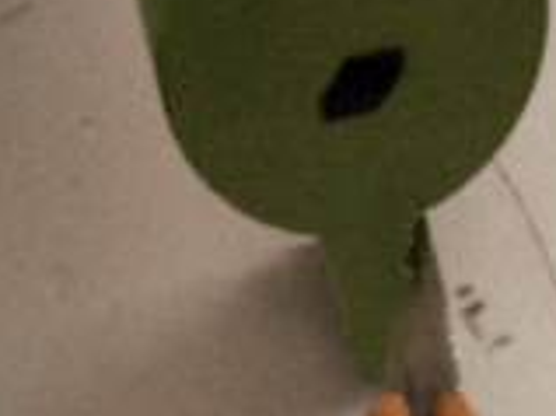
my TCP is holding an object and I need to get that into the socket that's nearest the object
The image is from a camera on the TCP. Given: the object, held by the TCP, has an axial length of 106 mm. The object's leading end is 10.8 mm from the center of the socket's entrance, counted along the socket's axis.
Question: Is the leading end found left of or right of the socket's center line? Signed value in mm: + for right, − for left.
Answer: 2.7
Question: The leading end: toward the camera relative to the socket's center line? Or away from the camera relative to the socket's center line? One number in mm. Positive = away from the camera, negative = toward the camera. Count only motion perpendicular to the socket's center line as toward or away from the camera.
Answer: 6.8
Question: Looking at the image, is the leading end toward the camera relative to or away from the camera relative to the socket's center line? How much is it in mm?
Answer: Away, 6.8 mm
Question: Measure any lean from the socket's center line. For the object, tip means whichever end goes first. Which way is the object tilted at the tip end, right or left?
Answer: Right
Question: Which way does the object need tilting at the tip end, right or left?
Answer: Left
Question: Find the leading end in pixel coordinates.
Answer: (420, 202)
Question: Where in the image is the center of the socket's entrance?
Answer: (361, 85)
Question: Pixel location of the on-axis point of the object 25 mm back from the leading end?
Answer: (422, 396)
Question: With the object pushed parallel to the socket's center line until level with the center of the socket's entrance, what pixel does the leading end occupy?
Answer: (397, 125)
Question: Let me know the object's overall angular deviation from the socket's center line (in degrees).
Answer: 15°
